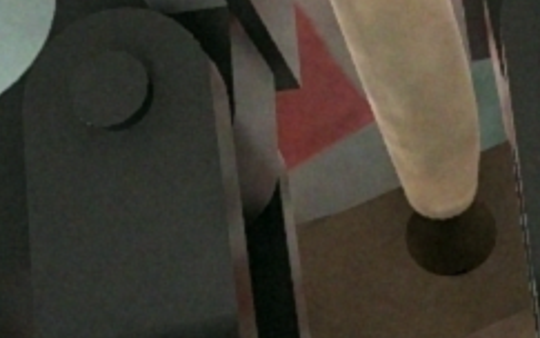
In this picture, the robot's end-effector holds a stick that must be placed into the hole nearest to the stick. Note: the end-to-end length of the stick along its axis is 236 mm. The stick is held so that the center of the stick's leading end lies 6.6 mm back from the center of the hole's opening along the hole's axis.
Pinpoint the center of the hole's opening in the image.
[451, 233]
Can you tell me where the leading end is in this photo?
[441, 185]
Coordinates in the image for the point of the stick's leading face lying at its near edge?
[447, 219]
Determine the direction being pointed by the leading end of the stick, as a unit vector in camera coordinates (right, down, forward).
[0.06, 0.47, 0.88]
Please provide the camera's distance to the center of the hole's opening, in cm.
20.7 cm
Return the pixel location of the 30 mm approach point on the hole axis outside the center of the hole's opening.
[435, 149]
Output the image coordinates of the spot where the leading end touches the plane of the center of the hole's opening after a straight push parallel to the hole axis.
[444, 202]
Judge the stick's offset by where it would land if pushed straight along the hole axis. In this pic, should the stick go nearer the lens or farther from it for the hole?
Nearer
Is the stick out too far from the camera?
Yes
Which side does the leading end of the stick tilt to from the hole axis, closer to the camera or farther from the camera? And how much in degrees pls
4.3 degrees farther
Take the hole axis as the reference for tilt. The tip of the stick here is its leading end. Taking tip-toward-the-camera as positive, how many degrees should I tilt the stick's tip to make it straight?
4.3 degrees
